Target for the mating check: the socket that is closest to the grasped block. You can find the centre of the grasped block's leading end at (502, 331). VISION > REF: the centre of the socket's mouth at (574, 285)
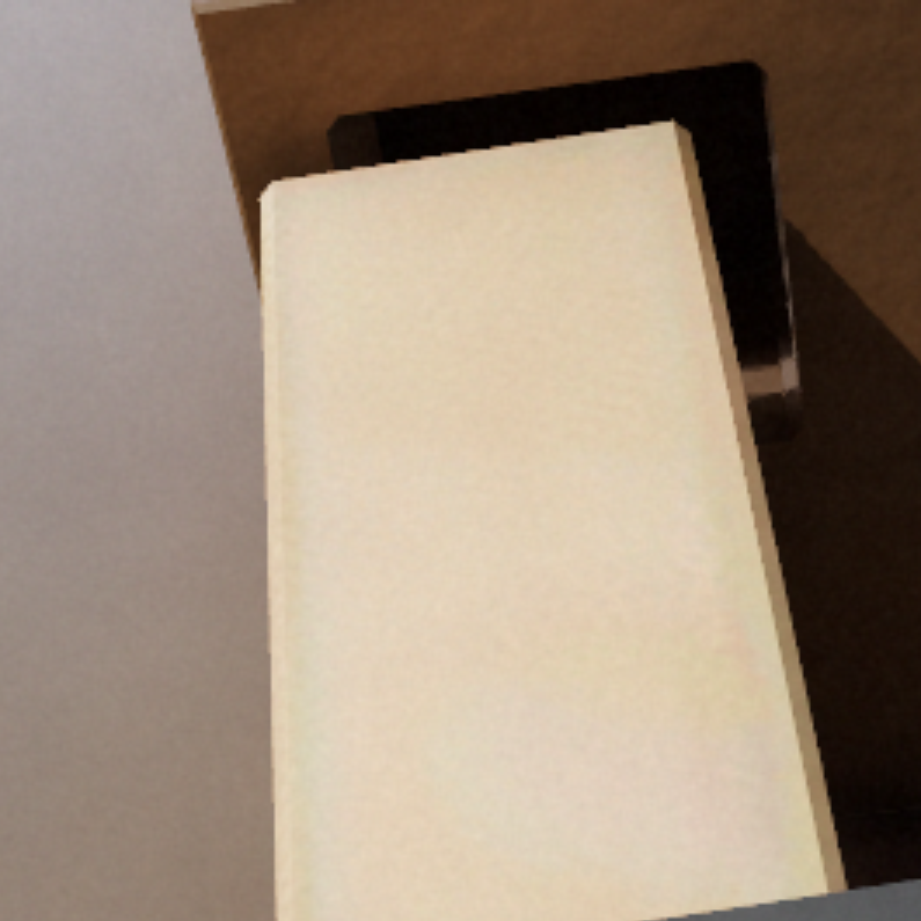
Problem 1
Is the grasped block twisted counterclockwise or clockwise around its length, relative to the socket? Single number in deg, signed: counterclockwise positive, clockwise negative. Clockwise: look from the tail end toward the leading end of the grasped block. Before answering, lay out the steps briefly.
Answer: Across its leading end, its midline runs from (298, 361) to (707, 300)
Matched to the socket, that would run from (298, 364) to (707, 298)
So it's rolled about 1° clockwise
So: -1
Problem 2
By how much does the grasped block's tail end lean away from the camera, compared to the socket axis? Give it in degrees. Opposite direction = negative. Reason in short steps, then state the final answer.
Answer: If it were straight, the grasped block would be seen about 32° from end-on
It's seen about 34° from end-on
Its tail end leans 34 - 32 = 2° away from the camera, so its leading end points towards the camera
So: 2
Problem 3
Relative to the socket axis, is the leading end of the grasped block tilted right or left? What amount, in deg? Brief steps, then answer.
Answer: Leading end at (502, 331)
50 mm back along its center line: (550, 738)
If it were straight, that would be at (506, 721)
The difference has a component of 43.3 px right
At about 14.39 px/mm, that's 43.3 / 14.39 = 3.0 mm
Its tail end leans asin(3.0 / 50) = 3° that way, so its leading end points left
So: 3° left
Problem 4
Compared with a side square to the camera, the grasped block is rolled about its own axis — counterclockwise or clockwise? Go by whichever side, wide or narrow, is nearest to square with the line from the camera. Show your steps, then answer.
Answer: Across its leading end, its midline runs from (298, 361) to (707, 300)
Square to the camera, that would run from (296, 354) to (708, 307)
So it's rolled about 2° counterclockwise
So: Counterclockwise
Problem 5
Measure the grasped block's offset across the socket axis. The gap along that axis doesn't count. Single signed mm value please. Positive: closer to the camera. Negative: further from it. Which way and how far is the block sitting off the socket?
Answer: -2.3
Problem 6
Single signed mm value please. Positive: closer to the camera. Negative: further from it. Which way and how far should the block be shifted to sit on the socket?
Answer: 2.3
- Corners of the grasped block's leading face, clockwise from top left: (256, 178), (687, 113), (725, 469), (335, 527)
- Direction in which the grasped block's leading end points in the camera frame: [-0.09, -0.72, 0.69]
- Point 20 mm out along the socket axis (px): (580, 424)
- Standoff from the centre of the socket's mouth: 2.8 mm
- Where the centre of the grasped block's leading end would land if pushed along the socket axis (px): (502, 312)
